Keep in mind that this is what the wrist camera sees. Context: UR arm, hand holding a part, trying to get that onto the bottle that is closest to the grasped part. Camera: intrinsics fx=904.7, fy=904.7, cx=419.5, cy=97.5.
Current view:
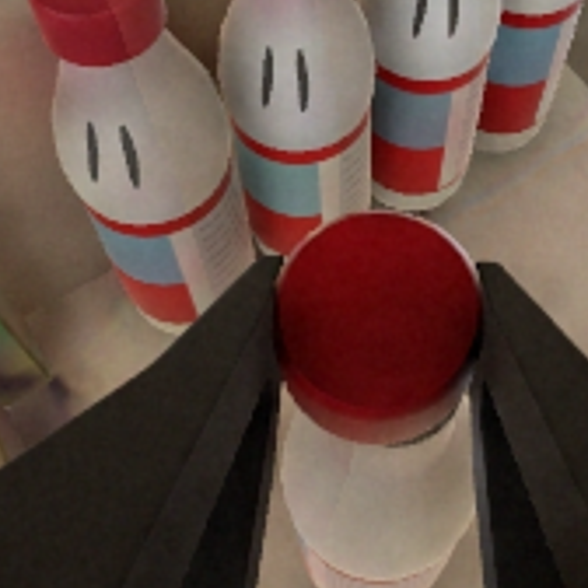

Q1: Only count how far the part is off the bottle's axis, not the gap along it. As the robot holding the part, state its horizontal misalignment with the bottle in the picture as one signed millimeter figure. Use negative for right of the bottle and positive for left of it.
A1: +3 mm

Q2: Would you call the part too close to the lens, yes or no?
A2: Yes

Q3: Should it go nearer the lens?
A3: No

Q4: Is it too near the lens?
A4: Yes

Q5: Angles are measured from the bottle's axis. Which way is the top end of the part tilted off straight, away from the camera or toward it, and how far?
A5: Toward the camera, 5 degrees
